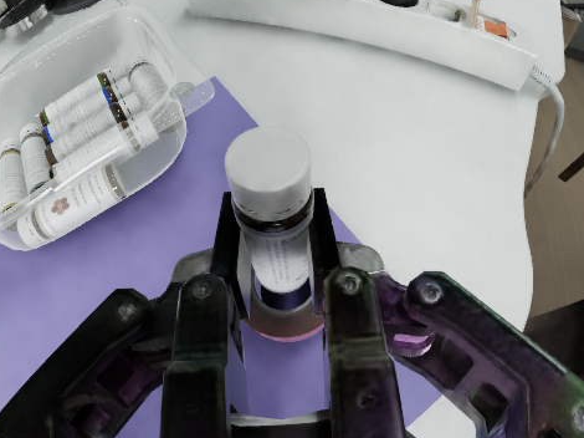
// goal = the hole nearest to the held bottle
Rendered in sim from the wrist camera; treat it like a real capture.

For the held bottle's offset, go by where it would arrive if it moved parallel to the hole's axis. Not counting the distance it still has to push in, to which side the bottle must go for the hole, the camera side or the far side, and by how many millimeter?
To the camera side, 4 mm.

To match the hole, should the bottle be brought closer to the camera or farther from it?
Closer

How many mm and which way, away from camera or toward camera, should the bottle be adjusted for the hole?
4 mm toward the camera.

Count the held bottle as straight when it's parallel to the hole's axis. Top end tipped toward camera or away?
away

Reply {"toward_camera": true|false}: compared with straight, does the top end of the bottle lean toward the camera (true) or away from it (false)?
{"toward_camera": false}
